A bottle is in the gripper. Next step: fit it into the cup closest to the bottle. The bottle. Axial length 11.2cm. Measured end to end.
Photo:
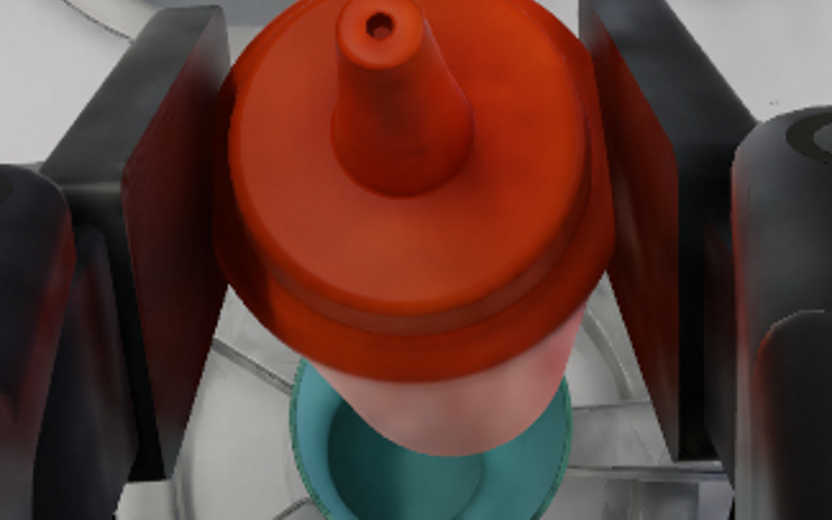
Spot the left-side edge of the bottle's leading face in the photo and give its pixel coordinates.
[329, 331]

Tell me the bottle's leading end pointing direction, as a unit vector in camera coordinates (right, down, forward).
[0.09, 0.41, 0.91]

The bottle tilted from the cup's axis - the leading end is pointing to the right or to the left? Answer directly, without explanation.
right

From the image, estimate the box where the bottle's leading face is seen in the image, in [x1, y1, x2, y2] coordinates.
[329, 211, 569, 457]

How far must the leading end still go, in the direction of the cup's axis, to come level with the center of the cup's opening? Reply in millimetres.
Hard to tell when looking along the axis: roughly 32 to 55 mm. A look from the side would settle it.

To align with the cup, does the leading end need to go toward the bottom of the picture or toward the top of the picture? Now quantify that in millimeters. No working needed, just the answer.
7 mm down

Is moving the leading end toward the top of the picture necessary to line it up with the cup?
no

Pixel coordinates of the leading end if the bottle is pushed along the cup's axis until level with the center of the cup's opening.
[426, 369]

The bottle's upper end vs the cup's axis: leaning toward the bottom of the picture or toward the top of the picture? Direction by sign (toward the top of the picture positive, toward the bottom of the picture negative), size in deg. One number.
-1

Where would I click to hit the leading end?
[448, 329]

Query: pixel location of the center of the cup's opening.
[431, 413]

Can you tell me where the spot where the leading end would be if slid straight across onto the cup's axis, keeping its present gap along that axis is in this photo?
[455, 381]
